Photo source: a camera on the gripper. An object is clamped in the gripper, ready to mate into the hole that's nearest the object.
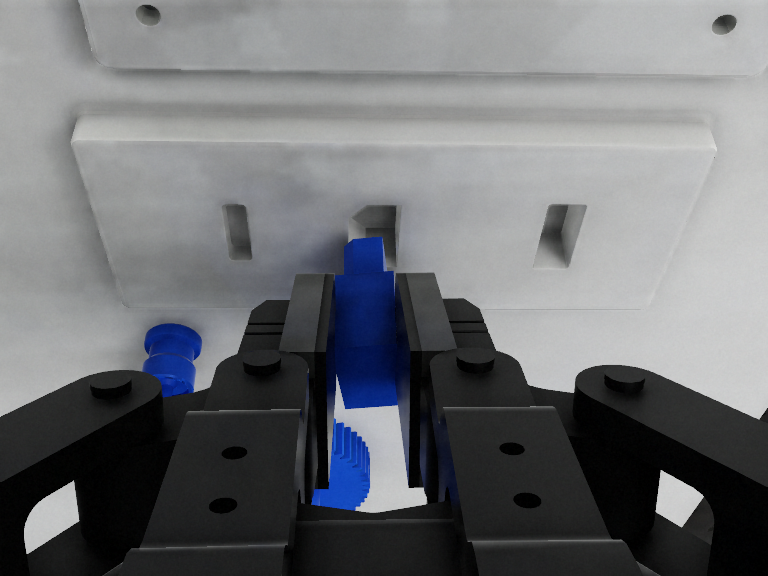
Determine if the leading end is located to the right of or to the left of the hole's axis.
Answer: Left
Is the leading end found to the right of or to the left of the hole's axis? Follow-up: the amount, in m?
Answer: Left, 0.0015 m
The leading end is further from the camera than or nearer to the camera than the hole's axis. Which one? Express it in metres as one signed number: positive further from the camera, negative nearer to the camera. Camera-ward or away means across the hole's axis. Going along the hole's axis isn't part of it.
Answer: 0.0037
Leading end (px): (367, 265)
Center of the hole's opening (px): (374, 237)
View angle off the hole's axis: 49°
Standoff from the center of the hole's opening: 0.0040 m
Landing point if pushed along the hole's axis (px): (366, 249)
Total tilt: 1°
